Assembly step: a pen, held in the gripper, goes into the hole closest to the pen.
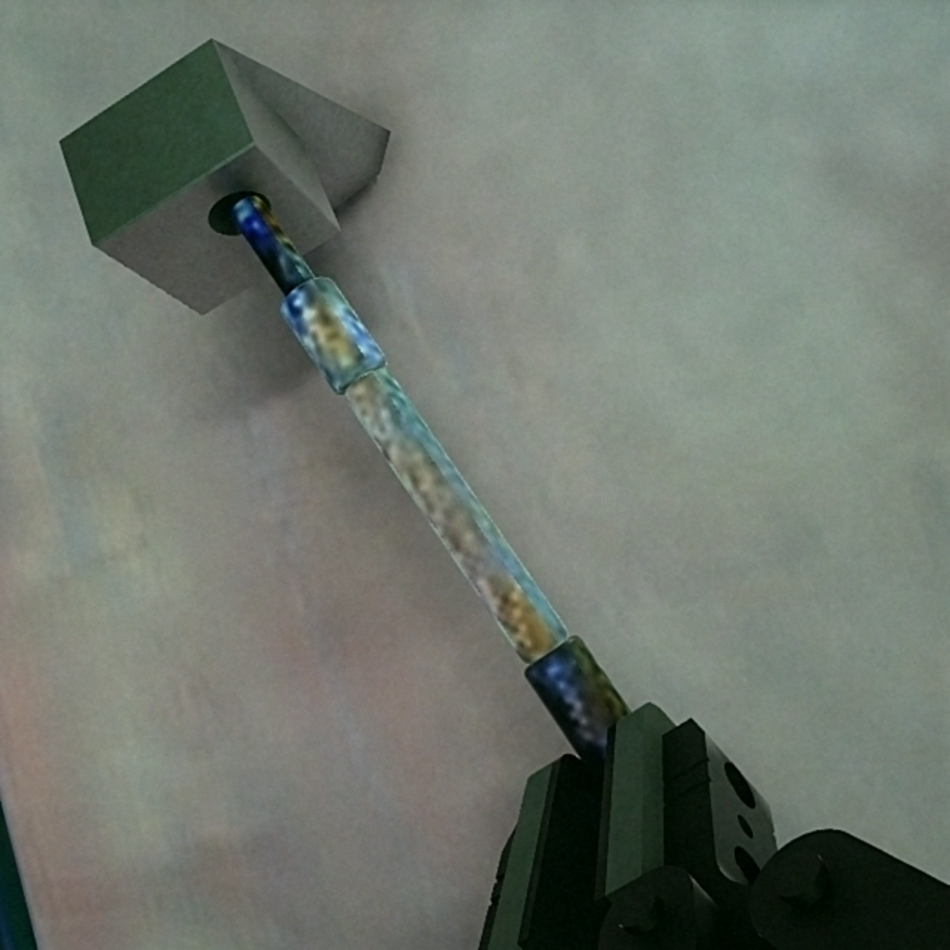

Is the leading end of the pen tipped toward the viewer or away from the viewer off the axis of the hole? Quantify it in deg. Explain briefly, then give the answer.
If it were straight, the pen would be seen about 51° from end-on
It's seen about 61° from end-on
Its back end leans 61 - 51 = 10° away from the viewer, so its leading end points toward the viewer
=> Toward, 10°
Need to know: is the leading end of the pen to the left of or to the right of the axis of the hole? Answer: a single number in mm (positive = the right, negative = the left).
1.2
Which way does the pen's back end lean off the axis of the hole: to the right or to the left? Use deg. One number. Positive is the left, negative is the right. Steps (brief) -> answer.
Leading end at [244, 205]
50 mm back along its center line: [406, 443]
If it were straight, that would be at [343, 456]
The difference has a component of 65.9 px to the right
At about 6.39 px/mm, that's 65.9 / 6.39 = 10.3 mm
Its back end leans asin(10.3 / 50) = 12° that way, so its leading end points to the left
=> -12
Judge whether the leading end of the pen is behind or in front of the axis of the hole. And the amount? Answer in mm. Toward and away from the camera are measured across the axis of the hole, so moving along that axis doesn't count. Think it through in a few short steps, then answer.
Leading end at [244, 205], hole at [239, 213]
Gap along the axis ≈ 1.1 mm
Pushed straight in, it lands at [242, 200]
Its miss has a component of 12.3 px toward the viewer
Scale that way ≈ 3.9 px/mm
Offset = 12.3 / 3.9 = 3.2 mm
=> In front, 3.2 mm
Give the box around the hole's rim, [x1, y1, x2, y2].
[207, 191, 271, 235]
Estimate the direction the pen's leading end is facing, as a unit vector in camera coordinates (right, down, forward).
[-0.56, -0.81, 0.15]
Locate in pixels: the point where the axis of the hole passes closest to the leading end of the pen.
[241, 219]
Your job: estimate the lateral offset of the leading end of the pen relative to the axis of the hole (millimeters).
3.4 mm
